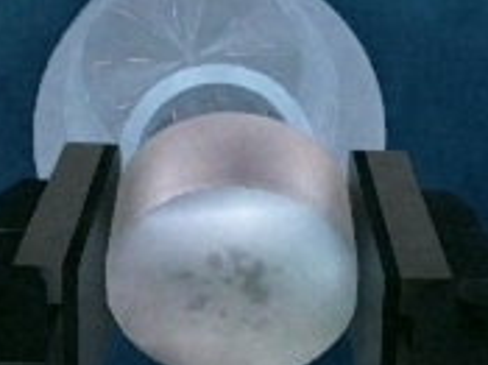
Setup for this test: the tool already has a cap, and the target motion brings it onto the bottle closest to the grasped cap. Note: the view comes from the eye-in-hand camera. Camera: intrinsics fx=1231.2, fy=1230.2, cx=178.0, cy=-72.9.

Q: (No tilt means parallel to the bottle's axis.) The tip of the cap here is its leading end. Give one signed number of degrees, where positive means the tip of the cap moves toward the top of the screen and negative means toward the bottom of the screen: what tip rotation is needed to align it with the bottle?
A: -25

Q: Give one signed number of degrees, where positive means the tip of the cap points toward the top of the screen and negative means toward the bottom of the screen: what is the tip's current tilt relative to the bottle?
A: 25

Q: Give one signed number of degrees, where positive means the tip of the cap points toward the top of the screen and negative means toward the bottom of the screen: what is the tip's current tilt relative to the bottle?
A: 25

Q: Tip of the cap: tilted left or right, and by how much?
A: Right by 4°

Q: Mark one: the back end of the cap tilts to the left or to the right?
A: left
